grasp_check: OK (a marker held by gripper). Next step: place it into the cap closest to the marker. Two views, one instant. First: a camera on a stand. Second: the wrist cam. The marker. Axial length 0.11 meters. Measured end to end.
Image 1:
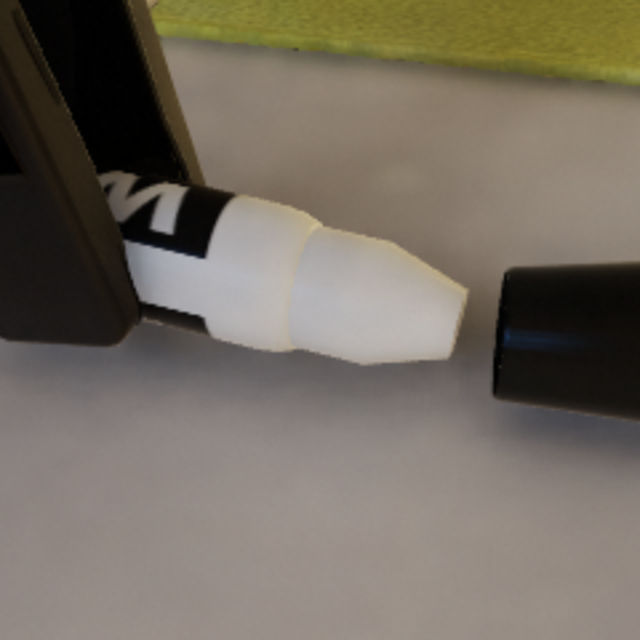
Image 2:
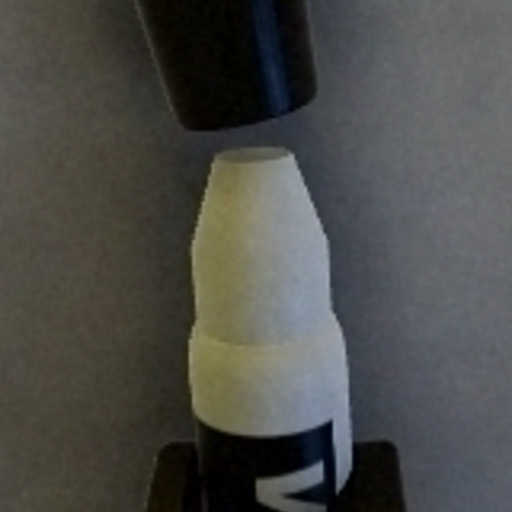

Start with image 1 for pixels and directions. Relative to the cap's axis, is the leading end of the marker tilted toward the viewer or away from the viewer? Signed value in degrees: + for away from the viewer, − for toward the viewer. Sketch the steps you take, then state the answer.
If it were straight, the marker would be seen about 89° from end-on
It's seen about 93° from end-on
Its back end leans 93 - 89 = 4° away from the viewer, so its leading end points toward the viewer
Answer: -4
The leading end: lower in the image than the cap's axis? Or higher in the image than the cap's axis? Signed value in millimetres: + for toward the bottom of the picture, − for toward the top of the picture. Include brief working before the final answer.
Leading end at [458, 324], cap at [502, 334]
Gap along the axis ≈ 5.1 mm
Pushed straight in, it lands at [503, 326]
Its miss has a component of 8.0 px toward the top of the picture
Scale that way ≈ 8.83 px/mm
Offset = 8.0 / 8.83 = 0.9 mm
Answer: -0.9
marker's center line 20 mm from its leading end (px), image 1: [298, 285]
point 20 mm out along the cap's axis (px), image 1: [333, 325]
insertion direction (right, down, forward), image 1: [0.99, 0.09, -0.12]
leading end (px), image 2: [253, 154]
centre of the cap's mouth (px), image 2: [247, 105]
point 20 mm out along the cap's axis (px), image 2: [289, 276]
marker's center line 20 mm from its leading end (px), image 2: [265, 331]
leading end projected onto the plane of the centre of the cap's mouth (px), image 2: [241, 107]
